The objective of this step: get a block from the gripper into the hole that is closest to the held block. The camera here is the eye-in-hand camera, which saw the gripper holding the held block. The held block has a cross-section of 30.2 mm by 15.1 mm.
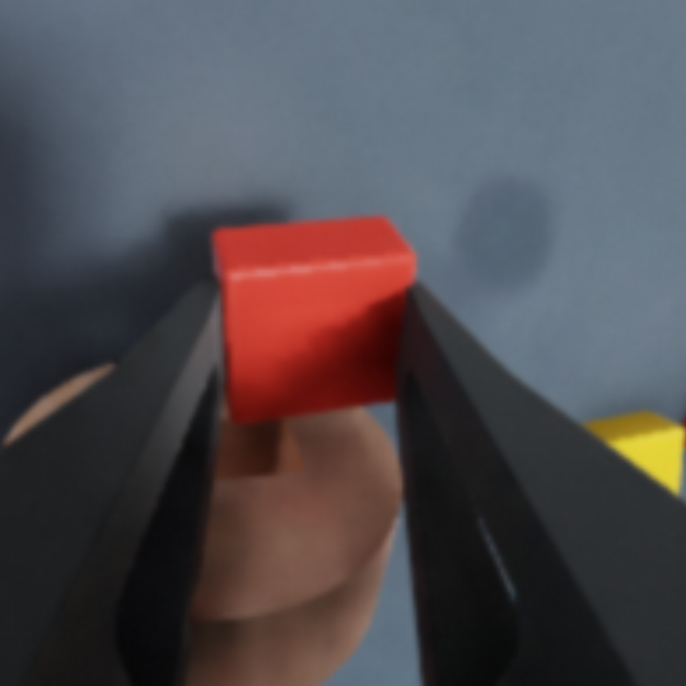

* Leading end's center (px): [308, 388]
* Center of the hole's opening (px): [210, 448]
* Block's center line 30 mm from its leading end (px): [312, 240]
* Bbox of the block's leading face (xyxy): [219, 353, 400, 429]
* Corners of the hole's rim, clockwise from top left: [117, 425], [283, 414], [307, 471], [120, 489]
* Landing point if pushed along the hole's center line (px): [298, 450]
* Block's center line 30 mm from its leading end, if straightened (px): [332, 233]
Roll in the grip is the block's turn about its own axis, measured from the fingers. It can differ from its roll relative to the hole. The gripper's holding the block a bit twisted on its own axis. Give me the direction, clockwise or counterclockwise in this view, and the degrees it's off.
Counterclockwise, 14°
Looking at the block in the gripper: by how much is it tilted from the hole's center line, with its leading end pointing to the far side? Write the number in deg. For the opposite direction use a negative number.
7
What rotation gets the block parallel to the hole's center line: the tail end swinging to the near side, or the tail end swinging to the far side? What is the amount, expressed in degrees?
Far side, 7°
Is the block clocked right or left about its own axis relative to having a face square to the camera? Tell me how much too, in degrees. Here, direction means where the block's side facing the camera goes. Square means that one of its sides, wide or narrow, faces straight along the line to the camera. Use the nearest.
Right, 15°
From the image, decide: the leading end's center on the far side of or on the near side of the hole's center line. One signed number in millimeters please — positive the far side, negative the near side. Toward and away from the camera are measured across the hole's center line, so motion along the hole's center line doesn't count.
2.0
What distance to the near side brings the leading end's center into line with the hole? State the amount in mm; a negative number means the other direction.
2.0
